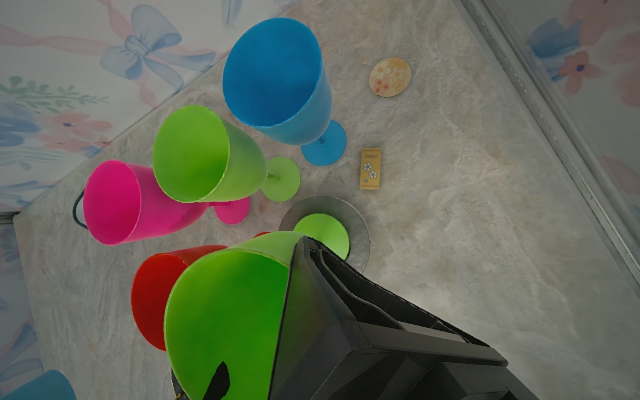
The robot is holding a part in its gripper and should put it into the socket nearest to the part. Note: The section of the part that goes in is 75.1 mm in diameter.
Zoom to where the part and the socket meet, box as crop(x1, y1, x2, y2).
crop(150, 140, 390, 380)
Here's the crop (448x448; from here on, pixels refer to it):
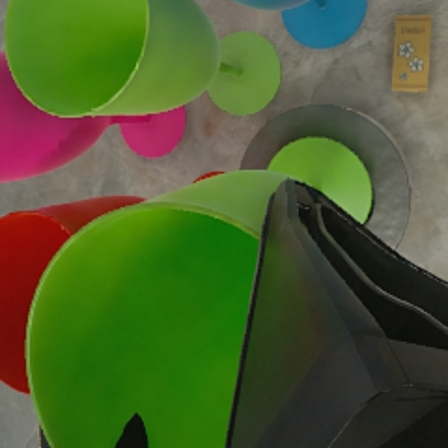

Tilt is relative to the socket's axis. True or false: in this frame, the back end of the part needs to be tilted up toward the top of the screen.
True

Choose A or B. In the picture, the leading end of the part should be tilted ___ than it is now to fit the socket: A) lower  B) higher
A

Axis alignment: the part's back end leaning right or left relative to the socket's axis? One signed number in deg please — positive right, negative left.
4

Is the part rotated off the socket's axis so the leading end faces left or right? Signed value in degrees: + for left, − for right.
4

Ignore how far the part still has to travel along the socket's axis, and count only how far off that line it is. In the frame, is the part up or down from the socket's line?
It's up from the line in the frame.
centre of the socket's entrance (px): (318, 194)
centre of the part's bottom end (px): (316, 191)
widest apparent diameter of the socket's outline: 115 px
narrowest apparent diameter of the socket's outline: 107 px
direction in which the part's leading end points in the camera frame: [0.19, -0.05, 0.98]
